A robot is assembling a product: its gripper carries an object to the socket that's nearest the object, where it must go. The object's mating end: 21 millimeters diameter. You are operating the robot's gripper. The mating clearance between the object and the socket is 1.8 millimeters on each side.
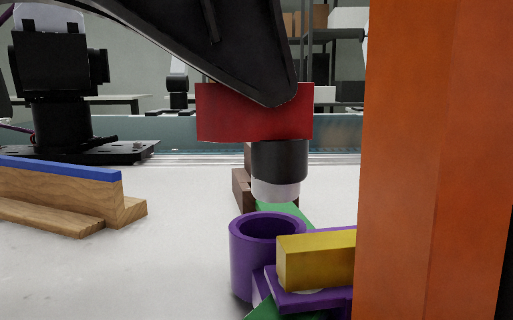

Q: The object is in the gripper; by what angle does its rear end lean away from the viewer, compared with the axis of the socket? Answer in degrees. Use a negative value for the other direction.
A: 0
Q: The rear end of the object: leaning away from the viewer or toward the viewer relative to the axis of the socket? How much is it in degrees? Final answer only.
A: 0°
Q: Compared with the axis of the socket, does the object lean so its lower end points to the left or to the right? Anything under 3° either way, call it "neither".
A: neither
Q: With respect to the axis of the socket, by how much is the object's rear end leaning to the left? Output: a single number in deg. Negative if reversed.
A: 0
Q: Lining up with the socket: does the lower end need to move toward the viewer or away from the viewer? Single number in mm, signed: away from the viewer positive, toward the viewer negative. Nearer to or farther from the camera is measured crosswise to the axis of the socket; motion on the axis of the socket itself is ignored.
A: -0.8
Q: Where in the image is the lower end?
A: (275, 196)
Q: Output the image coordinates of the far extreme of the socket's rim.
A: (267, 213)
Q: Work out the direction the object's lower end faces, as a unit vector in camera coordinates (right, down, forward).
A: [0.01, 0.97, 0.23]
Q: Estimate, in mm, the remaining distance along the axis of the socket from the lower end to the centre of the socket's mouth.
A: 13.0 mm
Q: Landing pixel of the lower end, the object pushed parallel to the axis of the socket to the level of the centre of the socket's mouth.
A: (275, 224)
